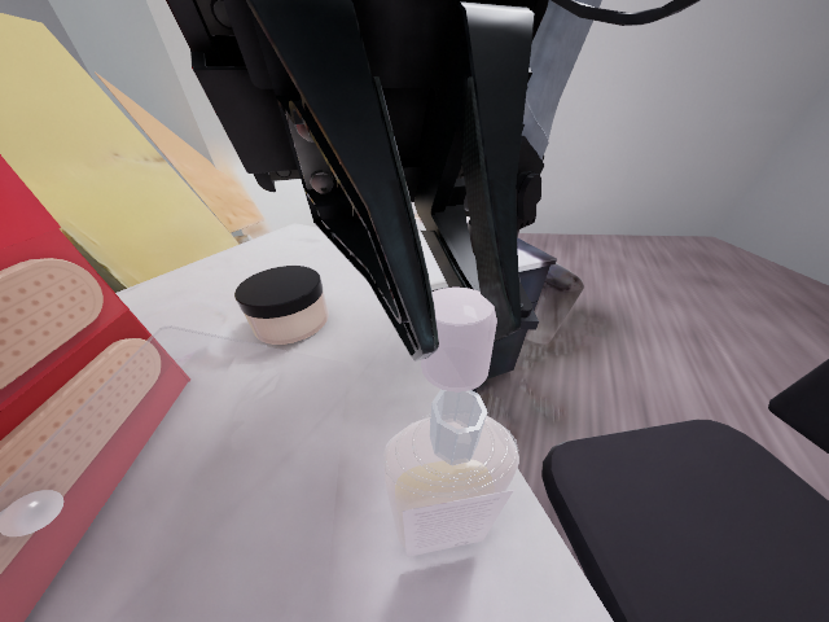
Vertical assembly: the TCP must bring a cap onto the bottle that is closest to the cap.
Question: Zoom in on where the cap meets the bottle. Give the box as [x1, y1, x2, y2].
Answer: [330, 210, 560, 440]
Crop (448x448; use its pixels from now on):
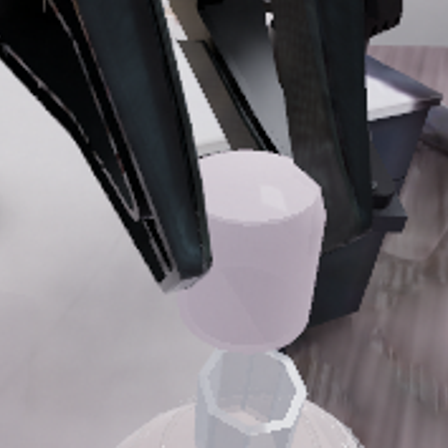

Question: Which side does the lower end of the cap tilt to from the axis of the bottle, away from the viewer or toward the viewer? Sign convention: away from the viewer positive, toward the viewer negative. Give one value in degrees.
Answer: -3.9

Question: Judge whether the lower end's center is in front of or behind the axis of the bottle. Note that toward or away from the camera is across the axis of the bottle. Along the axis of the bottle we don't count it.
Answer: behind

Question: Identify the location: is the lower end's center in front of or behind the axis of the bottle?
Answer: behind

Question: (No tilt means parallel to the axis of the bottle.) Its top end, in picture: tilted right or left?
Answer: left

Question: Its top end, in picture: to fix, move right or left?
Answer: right
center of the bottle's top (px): [252, 383]
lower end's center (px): [242, 302]
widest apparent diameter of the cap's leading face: 132 px
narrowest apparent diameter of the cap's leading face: 92 px
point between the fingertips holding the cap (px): [268, 245]
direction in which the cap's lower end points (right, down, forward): [0.05, 0.84, 0.53]
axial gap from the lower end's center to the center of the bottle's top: 7.1 mm
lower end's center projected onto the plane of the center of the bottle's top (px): [238, 329]
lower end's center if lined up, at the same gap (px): [257, 356]
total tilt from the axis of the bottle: 5.5 deg
